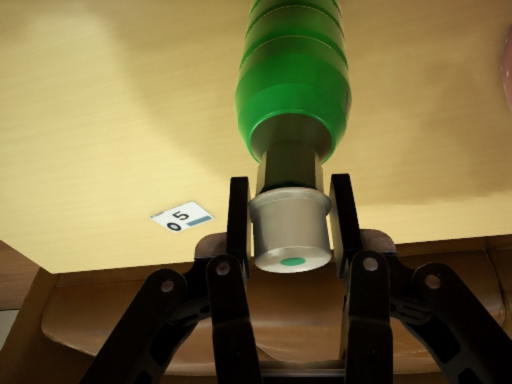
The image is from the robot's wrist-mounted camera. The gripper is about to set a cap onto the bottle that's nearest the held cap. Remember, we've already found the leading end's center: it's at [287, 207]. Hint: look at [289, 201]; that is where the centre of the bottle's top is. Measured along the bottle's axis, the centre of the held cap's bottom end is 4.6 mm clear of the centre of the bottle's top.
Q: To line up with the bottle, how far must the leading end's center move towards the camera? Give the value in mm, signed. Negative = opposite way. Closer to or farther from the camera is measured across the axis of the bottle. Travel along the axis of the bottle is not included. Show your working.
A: Leading end at [287, 207], bottle at [289, 201]
Gap along the axis ≈ 4.6 mm
Pushed straight on, it lands at [288, 198]
Its miss has a component of 3.1 px towards the camera
Scale that way ≈ 1.43 px/mm
Offset = 3.1 / 1.43 = 2.2 mm
=> -2.2
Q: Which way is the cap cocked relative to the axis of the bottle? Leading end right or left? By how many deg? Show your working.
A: Leading end at [287, 207]
20 mm back along its center line: [292, 253]
If it were straight, that would be at [286, 249]
The difference has a component of 5.7 px right
At about 2.59 px/mm, that's 5.7 / 2.59 = 2.2 mm
Its tail end leans asin(2.2 / 20) = 6° that way, so its leading end points left
=> Left, 6°
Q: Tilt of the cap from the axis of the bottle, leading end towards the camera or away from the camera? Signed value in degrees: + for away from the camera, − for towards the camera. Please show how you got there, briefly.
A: If it were straight, the cap would be seen about 54° from end-on
It's seen about 64° from end-on
Its tail end leans 64 - 54 = 10° away from the camera, so its leading end points towards the camera
=> -10
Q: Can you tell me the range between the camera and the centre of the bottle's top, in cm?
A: 16.4 cm
